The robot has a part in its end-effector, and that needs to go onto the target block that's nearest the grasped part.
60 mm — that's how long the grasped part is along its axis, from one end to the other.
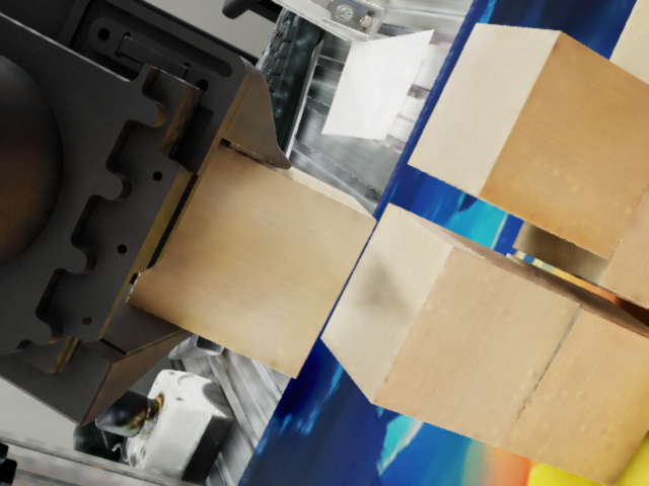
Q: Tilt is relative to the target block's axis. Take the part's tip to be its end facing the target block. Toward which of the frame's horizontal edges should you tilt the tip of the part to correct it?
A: Toward the top edge

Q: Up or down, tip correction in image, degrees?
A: Up 3.4°

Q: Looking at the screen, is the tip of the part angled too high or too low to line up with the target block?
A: Too low

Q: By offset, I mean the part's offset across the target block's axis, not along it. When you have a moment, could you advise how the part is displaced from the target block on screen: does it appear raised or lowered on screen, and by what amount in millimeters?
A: Lowered, 2 mm

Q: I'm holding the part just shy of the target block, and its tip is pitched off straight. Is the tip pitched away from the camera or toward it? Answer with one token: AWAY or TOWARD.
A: TOWARD

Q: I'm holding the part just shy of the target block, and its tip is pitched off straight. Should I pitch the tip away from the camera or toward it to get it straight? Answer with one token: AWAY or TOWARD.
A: AWAY

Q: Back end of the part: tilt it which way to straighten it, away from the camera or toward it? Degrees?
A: Toward the camera, 13.7°
